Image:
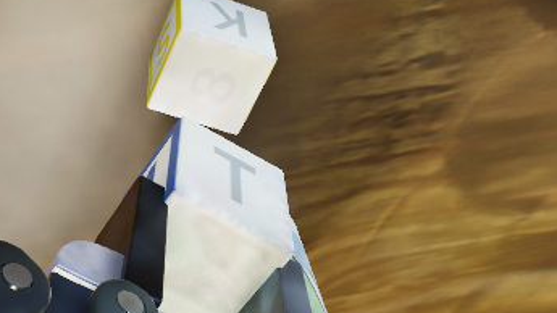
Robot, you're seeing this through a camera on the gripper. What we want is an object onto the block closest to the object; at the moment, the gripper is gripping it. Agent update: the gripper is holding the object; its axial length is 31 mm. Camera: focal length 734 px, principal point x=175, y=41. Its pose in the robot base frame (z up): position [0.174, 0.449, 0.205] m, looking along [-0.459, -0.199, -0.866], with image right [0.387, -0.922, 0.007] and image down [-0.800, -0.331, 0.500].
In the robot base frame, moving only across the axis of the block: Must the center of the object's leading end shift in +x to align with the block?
yes
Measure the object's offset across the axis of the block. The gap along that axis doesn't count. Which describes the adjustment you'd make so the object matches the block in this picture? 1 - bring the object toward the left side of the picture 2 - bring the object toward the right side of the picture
2
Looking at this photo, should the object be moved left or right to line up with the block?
It should be moved right.
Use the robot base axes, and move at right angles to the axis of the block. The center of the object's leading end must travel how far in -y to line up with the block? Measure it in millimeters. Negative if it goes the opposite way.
0.8
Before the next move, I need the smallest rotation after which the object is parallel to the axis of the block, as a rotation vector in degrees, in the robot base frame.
[5, -5, 0]
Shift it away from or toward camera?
Toward
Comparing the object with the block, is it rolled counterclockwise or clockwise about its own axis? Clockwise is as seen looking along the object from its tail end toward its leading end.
clockwise
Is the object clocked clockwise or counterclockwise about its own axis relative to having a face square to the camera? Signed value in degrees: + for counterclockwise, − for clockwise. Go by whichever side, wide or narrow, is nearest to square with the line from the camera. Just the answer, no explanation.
-31
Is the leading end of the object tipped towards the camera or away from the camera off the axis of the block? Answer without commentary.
away
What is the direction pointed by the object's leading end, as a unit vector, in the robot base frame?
[-0.09, -0.09, -0.99]
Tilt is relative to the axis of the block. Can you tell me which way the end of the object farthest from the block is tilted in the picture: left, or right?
Left
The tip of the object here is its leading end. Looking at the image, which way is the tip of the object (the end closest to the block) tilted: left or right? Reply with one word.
right
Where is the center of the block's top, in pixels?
x=210, y=84
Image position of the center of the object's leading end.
x=201, y=184
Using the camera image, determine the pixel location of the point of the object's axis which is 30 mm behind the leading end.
x=199, y=265
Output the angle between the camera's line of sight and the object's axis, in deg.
34°
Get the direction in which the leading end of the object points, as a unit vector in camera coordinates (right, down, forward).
[0.05, -0.40, 0.92]
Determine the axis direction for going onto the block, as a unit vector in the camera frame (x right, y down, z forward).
[-0.01, -0.50, 0.87]
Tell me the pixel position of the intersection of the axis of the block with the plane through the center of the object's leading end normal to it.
x=217, y=162
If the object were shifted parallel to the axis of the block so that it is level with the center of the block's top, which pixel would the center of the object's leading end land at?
x=197, y=105
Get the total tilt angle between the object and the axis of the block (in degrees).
7°
